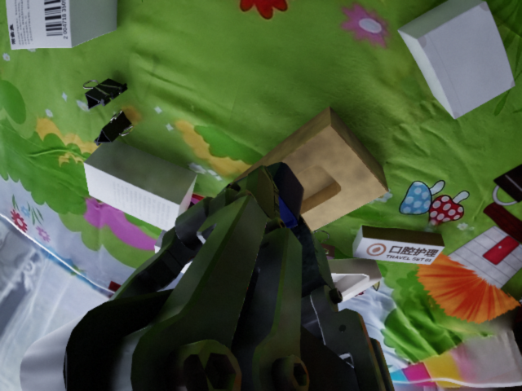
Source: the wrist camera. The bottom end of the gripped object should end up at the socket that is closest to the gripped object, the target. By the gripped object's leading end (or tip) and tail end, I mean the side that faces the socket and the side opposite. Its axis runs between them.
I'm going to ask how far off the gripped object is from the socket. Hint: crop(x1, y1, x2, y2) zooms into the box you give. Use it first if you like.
crop(170, 30, 420, 280)
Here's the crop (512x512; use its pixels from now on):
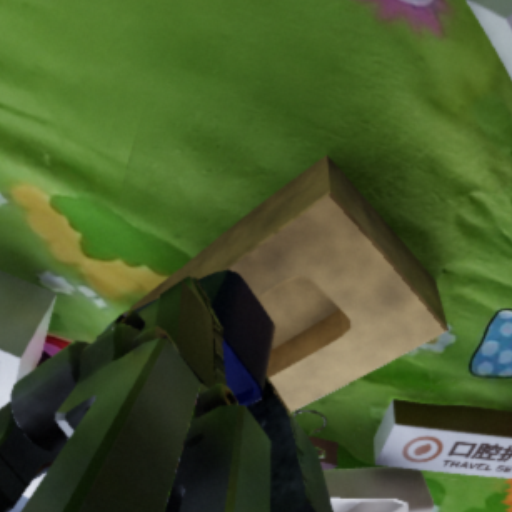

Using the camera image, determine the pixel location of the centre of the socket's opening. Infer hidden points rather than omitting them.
(265, 339)

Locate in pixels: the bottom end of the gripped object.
(187, 326)

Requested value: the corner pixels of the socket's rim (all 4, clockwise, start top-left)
(180, 349), (300, 268), (358, 327), (238, 395)

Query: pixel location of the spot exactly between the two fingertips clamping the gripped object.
(212, 321)

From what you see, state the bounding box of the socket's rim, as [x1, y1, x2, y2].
[180, 268, 358, 395]

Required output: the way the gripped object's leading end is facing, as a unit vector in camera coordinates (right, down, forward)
[0.29, -0.62, 0.73]

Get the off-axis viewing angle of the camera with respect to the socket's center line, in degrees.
43°

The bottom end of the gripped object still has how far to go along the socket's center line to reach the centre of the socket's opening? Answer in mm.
14.9 mm

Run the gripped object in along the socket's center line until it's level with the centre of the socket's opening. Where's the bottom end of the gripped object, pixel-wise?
(197, 292)

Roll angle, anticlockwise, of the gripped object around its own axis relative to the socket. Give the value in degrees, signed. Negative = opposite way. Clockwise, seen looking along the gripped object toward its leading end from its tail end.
-10

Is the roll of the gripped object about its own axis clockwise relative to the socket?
yes

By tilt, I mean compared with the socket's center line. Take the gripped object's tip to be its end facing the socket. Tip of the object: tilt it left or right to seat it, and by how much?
Left by 7°

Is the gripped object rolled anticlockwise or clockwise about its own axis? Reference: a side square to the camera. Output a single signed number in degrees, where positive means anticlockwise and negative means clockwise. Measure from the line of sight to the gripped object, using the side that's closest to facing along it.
-33

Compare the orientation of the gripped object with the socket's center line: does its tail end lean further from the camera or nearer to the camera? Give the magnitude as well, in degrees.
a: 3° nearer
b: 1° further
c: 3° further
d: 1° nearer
a

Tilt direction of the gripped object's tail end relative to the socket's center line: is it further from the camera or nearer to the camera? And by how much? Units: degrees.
nearer, 3°

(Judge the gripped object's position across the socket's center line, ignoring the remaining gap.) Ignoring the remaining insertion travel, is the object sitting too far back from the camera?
No.

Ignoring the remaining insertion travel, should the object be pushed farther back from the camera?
Yes.
